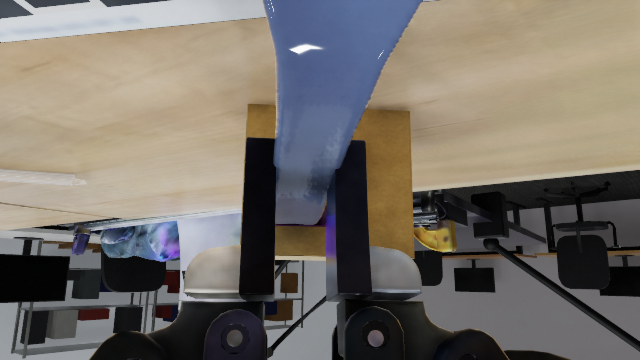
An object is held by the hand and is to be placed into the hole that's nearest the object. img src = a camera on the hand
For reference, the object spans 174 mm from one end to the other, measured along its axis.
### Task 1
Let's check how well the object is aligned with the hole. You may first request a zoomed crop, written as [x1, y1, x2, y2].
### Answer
[210, 160, 350, 300]
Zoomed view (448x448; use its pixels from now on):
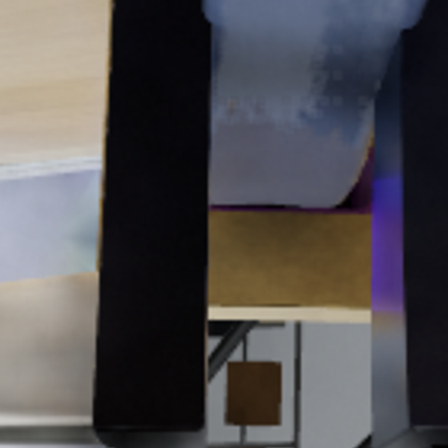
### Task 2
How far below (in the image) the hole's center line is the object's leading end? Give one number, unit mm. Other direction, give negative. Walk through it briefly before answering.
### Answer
Leading end at [268, 194], hole at [277, 163]
Gap along the axis ≈ 1.6 mm
Pushed straight in, it lands at [268, 196]
Its miss has a component of 32.5 px toward the bottom of the picture
Scale that way ≈ 8.13 px/mm
Offset = 32.5 / 8.13 = 4.0 mm
Answer: 4.0
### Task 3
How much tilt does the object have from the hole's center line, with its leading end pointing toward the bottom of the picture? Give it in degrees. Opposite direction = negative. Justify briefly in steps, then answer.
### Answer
Leading end at [268, 194]
50 mm back along its center line: [293, 70]
If it were straight, that would be at [284, 123]
The difference has a component of 54.1 px toward the top of the picture
At about 11.3 px/mm, that's 54.1 / 11.3 = 4.8 mm
Its back end leans asin(4.8 / 50) = 6° that way, so its leading end points toward the bottom of the picture
Answer: 6
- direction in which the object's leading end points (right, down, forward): [-0.10, 0.31, 0.95]
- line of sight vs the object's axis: 13°
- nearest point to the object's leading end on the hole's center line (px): [277, 162]
